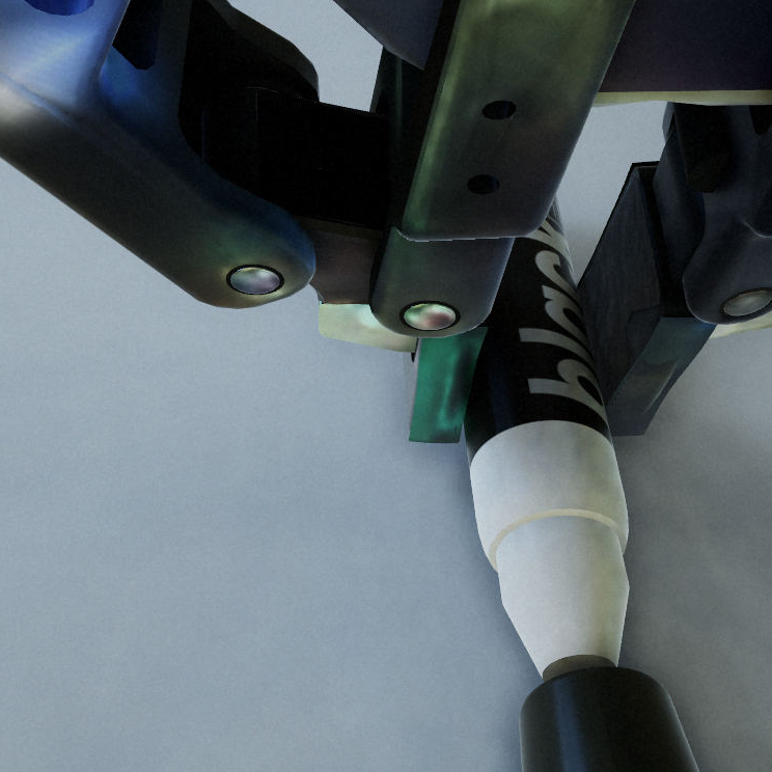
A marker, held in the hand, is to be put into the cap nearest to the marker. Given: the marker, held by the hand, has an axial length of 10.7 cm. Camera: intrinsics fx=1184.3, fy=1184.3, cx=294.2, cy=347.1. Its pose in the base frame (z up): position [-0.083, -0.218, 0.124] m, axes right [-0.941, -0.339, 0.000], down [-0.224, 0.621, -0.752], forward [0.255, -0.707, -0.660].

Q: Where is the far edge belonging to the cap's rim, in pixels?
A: x=601, y=743
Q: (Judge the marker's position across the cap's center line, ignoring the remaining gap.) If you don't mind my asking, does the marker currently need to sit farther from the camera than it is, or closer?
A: farther
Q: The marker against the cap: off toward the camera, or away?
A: toward the camera
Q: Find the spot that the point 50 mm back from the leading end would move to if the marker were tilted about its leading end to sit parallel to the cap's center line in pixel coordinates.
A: x=512, y=367
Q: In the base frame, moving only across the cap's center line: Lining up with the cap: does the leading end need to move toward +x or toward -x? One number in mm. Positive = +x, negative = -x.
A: -1.2
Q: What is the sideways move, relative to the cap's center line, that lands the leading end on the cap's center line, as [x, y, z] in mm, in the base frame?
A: [-1.2, -0.4, -2.0]
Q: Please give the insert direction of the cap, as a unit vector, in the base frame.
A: [-0.35, 0.94, 0.01]
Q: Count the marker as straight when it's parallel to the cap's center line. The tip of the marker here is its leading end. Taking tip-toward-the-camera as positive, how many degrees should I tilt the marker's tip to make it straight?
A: 4 degrees
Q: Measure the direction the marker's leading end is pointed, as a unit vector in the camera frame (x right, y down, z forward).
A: [0.00, 0.71, -0.70]
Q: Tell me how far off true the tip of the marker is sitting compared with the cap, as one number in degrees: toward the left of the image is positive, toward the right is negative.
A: 2°
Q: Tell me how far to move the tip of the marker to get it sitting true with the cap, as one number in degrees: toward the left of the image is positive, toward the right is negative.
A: -2°
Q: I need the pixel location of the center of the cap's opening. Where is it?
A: x=593, y=708
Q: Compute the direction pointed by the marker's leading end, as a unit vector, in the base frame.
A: [-0.33, 0.94, -0.07]
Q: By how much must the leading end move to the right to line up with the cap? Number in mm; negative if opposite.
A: +0.7
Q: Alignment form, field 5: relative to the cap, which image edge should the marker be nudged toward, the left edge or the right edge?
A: Right edge
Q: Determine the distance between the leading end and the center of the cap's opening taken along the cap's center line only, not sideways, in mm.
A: 3.1 mm
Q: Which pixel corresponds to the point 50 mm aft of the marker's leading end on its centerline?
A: x=520, y=345
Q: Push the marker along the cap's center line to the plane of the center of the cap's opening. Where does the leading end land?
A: x=584, y=698
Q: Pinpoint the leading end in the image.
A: x=579, y=673
